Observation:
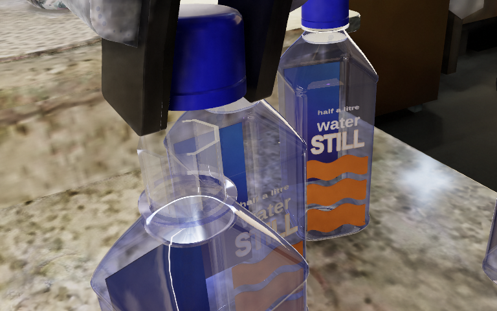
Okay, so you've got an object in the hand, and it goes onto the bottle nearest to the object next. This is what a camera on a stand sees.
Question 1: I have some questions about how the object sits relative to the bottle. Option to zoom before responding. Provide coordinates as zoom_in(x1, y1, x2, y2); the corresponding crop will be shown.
zoom_in(70, 0, 310, 240)
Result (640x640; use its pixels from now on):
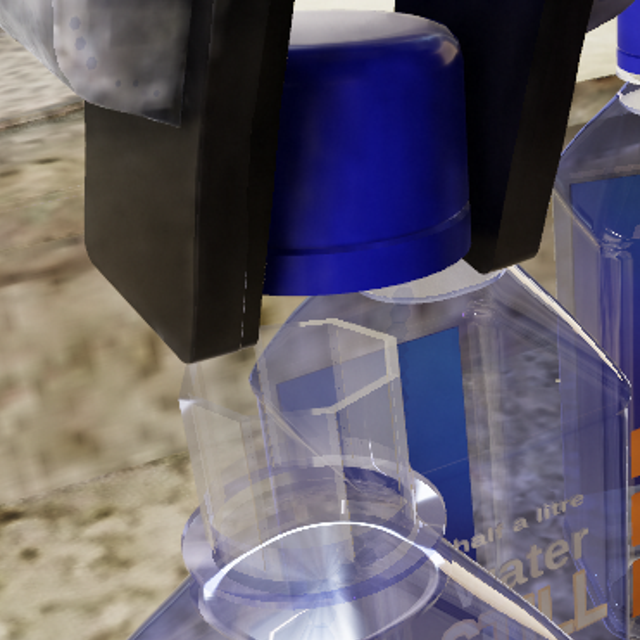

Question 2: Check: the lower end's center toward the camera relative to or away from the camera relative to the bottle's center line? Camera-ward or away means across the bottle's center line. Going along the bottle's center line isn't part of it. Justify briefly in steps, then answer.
Lower end at [321, 246], bottle at [291, 366]
Gap along the axis ≈ 15.6 mm
Pushed straight on, it lands at [338, 377]
Its miss has a component of 17.4 px toward the camera
Scale that way ≈ 3.92 px/mm
Offset = 17.4 / 3.92 = 4.4 mm
Answer: Toward

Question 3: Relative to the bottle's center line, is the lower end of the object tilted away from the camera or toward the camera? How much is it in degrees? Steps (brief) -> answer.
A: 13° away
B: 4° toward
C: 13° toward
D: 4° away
Lower end at [321, 246]
20 mm back along its center line: [307, 52]
If it were straight, that would be at [296, 55]
The difference has a component of 3.2 px away from the camera
At about 2.38 px/mm, that's 3.2 / 2.38 = 1.3 mm
Its upper end leans asin(1.3 / 20) = 4° that way, so its lower end points toward the camera
Answer: B

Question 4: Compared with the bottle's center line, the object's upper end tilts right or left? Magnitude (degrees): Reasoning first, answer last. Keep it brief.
Lower end at [321, 246]
20 mm back along its center line: [307, 52]
If it were straight, that would be at [296, 55]
The difference has a component of 11.0 px right
At about 10.16 px/mm, that's 11.0 / 10.16 = 1.1 mm
Its upper end leans asin(1.1 / 20) = 3° that way, so its lower end points left
Answer: Right, 3°

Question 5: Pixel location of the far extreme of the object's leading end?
[313, 207]

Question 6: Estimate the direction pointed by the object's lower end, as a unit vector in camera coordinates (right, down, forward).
[0.02, 0.91, 0.41]
